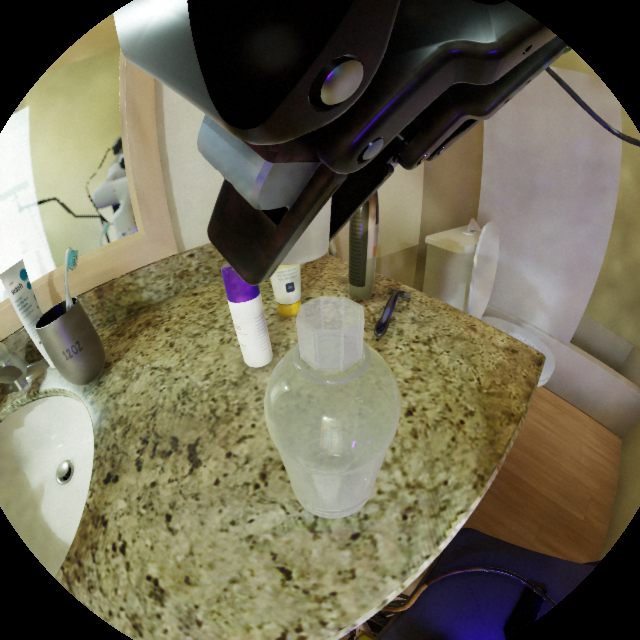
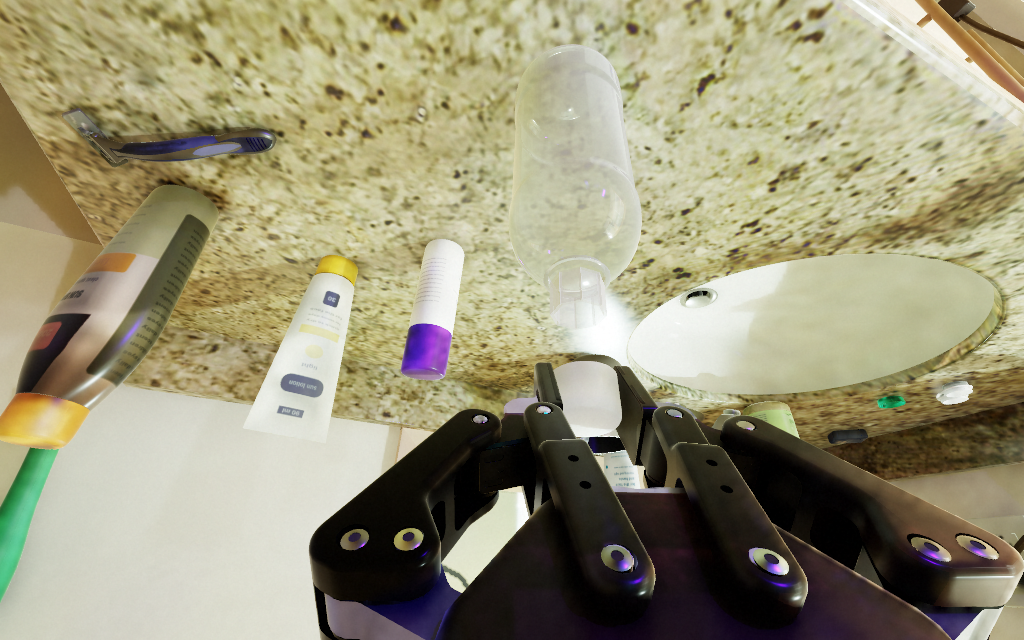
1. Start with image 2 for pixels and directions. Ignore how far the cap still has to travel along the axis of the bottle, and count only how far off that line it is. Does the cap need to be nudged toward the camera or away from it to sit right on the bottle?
Toward it

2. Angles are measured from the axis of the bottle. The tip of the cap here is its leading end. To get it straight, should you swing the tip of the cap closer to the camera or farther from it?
closer

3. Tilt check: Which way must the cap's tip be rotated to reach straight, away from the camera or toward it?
The tip must be rotated 7° toward the camera.

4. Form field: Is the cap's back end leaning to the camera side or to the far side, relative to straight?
The back end leans 7° to the camera side.
